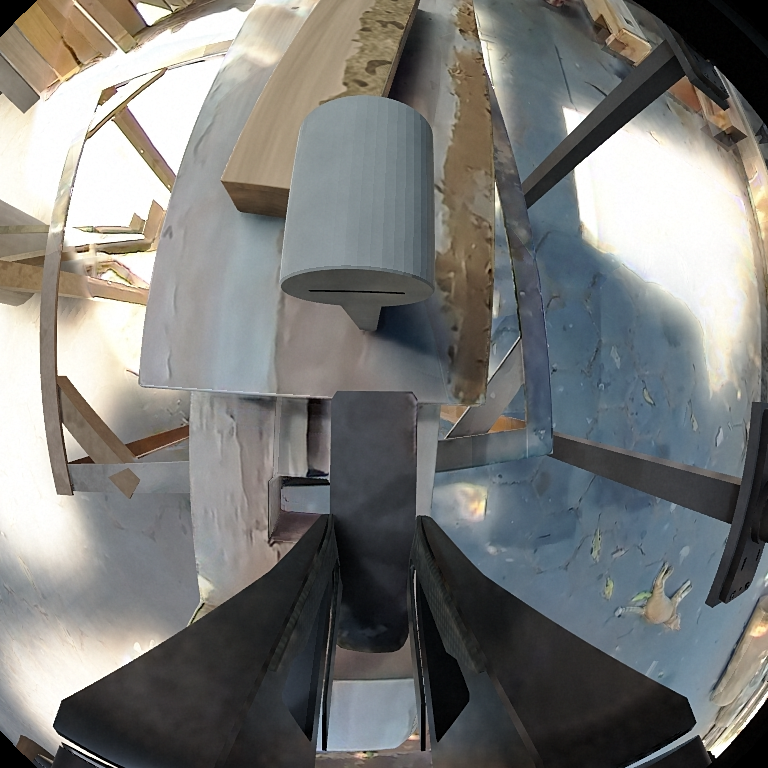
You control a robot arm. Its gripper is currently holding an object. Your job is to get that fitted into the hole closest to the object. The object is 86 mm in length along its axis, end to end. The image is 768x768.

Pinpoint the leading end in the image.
(374, 390)
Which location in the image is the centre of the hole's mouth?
(356, 291)
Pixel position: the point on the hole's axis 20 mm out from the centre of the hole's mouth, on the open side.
(353, 371)
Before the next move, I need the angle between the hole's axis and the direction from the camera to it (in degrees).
76
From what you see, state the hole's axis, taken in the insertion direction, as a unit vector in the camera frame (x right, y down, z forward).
[0.03, -1.00, -0.01]
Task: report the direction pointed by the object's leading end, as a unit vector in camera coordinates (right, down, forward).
[0.02, -1.00, -0.01]
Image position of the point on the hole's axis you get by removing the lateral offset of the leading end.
(352, 390)
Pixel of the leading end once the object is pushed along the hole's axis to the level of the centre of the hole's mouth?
(378, 296)
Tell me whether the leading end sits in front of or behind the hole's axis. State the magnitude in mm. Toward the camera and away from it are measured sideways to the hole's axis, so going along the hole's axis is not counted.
4.7 mm behind
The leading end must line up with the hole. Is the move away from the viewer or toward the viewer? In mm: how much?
4.7 mm toward
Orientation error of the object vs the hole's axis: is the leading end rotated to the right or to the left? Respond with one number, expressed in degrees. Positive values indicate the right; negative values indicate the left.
-1
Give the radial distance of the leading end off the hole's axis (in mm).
7.3
